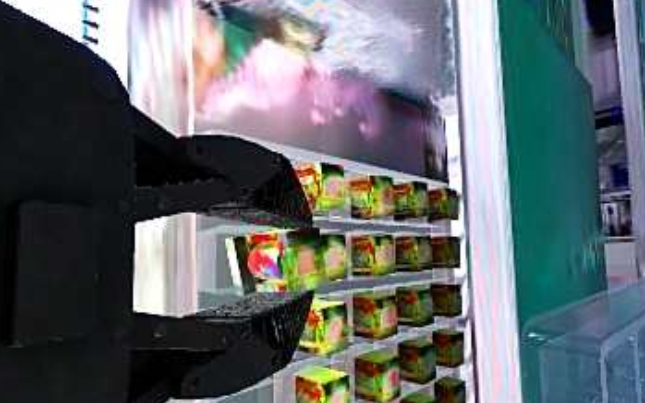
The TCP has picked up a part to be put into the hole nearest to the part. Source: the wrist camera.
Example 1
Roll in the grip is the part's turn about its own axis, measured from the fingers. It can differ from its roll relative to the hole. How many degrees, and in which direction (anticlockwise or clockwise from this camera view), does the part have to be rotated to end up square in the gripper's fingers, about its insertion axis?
11°, clockwise
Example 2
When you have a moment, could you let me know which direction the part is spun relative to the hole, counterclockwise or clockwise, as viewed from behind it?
Counterclockwise
